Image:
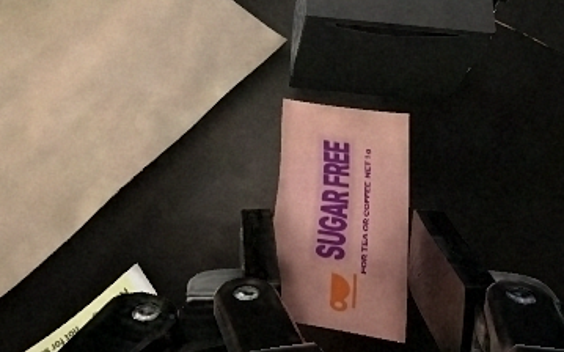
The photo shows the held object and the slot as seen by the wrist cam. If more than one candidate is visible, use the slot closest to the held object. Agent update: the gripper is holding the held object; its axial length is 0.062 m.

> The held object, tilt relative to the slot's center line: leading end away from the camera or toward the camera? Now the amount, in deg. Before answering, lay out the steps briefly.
If it were straight, the held object would be seen about 62° from end-on
It's seen about 63° from end-on
Its back end leans 63 - 62 = 1° away from the camera, so its leading end points toward the camera
Answer: Toward, 1°

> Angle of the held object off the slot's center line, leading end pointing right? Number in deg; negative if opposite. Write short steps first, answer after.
Leading end at (345, 106)
50 mm back along its center line: (337, 284)
If it were straight, that would be at (342, 283)
The difference has a component of 5.7 px left
At about 4.09 px/mm, that's 5.7 / 4.09 = 1.4 mm
Its back end leans asin(1.4 / 50) = 2° that way, so its leading end points right
Answer: 2
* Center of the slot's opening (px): (395, 32)
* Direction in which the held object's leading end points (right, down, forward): [0.13, -0.88, 0.45]
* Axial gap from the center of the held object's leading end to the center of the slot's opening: 26.8 mm
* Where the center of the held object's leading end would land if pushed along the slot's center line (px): (346, 28)
